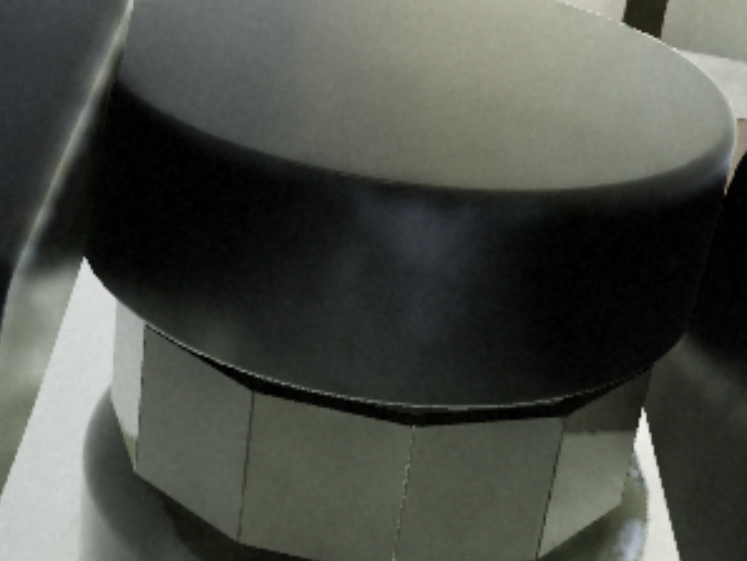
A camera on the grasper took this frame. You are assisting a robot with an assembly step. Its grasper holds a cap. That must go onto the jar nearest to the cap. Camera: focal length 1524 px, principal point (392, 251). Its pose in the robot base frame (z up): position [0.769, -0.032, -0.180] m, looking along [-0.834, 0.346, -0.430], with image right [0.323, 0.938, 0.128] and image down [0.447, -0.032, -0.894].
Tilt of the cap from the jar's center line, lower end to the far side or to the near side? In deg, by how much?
1.0° to the far side
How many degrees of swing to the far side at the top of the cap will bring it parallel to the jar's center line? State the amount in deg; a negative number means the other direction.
1.0
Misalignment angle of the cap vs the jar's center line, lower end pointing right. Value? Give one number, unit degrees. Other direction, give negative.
0.6
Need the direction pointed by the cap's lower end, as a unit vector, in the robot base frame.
[-0.01, 0.02, -1.00]
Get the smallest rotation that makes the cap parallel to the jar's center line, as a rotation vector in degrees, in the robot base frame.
[-1, -1, 0]
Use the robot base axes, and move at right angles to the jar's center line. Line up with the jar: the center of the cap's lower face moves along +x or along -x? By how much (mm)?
2.2 mm +x
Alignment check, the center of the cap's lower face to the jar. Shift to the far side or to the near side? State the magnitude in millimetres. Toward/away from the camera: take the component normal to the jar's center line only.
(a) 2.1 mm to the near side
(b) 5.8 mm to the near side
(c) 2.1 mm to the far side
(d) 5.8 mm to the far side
a
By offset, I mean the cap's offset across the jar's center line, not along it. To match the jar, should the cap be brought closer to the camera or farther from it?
Closer
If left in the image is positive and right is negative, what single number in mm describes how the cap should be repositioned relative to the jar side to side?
-0.7 mm
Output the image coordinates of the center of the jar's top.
(393, 279)
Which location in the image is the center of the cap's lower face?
(388, 246)
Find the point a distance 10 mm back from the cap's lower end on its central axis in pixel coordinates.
(404, 117)
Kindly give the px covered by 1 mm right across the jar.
14.1
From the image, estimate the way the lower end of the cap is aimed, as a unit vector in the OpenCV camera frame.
[-0.12, 0.89, 0.44]
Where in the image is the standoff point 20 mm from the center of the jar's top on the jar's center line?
(432, 8)
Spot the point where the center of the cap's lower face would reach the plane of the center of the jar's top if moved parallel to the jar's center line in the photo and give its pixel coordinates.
(385, 265)
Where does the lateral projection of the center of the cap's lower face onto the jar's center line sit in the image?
(395, 260)
